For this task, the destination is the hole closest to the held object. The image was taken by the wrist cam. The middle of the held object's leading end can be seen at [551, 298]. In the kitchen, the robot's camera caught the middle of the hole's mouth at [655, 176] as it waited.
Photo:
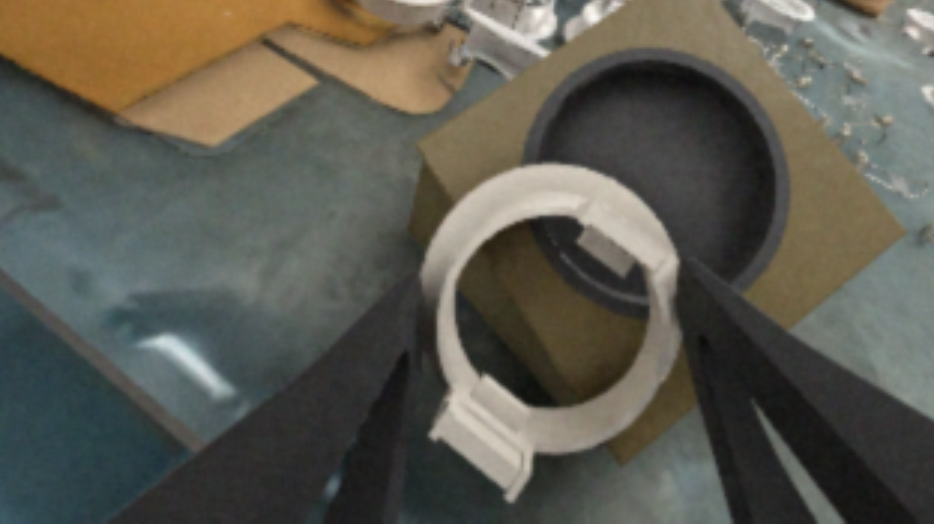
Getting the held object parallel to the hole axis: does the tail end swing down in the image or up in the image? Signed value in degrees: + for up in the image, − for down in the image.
4.4

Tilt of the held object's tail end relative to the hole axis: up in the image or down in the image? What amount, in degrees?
Down, 4.4°

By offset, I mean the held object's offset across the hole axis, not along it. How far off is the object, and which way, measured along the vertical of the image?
28.1 mm toward the bottom
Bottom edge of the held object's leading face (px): [551, 442]
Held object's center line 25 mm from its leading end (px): [555, 340]
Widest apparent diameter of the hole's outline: 250 px
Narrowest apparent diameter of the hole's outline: 236 px
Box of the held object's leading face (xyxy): [419, 164, 683, 441]
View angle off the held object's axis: 16.2°

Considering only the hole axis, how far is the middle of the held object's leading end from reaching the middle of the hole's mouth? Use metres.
Unclear from nearly end-on: roughly 0.0000 to 0.0090 m. A side view would settle it.
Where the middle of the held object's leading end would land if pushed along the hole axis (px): [550, 292]
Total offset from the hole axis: 0.0393 m
